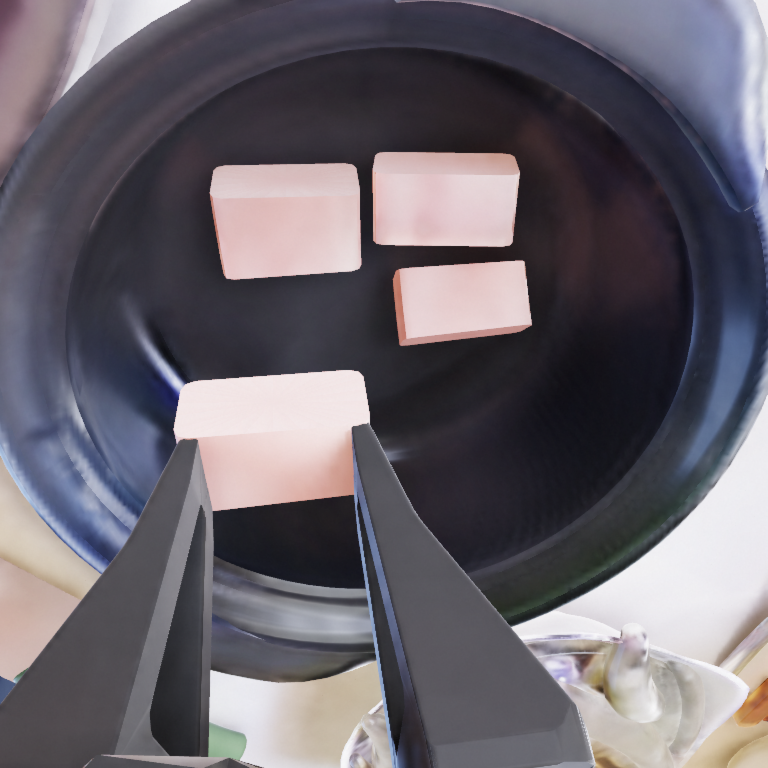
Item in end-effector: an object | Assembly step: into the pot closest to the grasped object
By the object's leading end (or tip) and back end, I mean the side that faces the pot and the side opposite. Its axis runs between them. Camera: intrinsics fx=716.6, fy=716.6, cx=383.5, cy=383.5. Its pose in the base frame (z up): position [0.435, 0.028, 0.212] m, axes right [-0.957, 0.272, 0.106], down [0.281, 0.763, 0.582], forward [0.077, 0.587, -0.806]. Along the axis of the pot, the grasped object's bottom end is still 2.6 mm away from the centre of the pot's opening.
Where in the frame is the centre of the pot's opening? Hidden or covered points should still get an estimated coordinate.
(388, 407)

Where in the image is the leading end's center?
(277, 411)

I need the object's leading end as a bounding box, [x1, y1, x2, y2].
[184, 367, 362, 453]

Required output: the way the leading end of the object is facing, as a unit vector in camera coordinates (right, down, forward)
[-0.12, -0.59, 0.80]

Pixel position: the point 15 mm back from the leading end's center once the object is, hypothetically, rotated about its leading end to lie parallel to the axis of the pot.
(276, 455)

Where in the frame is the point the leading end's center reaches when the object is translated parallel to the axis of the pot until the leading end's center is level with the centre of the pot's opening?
(278, 404)

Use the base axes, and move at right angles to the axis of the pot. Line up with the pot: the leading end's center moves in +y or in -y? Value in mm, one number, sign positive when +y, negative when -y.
9.8

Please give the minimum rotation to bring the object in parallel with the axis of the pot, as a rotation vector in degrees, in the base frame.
[1, 1, 0]

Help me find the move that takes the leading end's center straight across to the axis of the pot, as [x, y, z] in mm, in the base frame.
[-23.6, 9.8, 0.0]

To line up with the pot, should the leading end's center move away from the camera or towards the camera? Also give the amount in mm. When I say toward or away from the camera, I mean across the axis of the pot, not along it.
Away, 3.5 mm

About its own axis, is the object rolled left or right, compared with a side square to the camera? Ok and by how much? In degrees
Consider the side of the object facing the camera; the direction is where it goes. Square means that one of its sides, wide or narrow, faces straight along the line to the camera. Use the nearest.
Left, 6°
